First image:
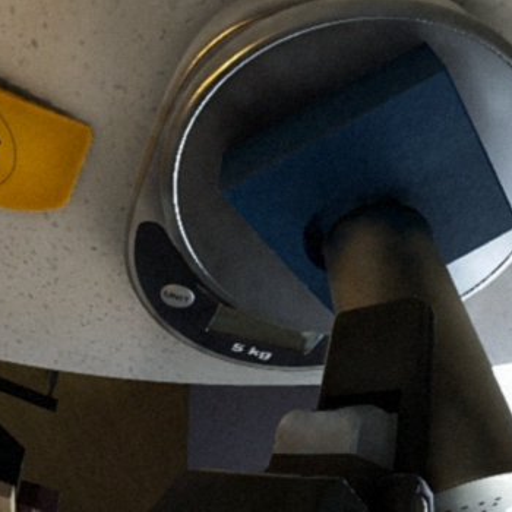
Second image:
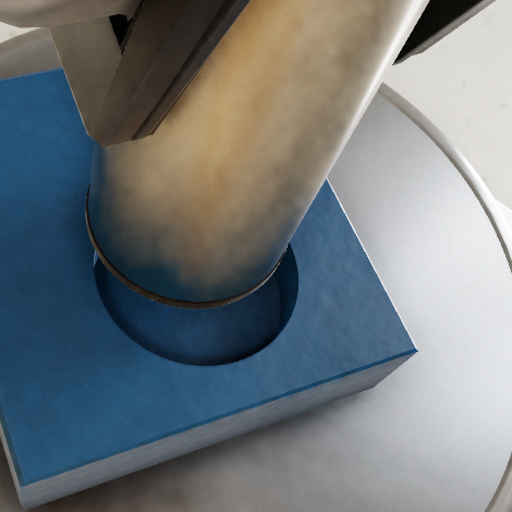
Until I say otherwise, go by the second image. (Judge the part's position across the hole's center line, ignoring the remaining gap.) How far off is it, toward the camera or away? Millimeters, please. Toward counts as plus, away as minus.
-3.3 mm
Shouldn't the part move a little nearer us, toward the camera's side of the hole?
Yes
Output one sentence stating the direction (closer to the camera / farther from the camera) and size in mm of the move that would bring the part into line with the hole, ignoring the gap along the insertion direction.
Move it 3.3 mm closer to the camera.
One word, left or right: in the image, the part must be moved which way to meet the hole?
right
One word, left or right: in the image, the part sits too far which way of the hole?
left
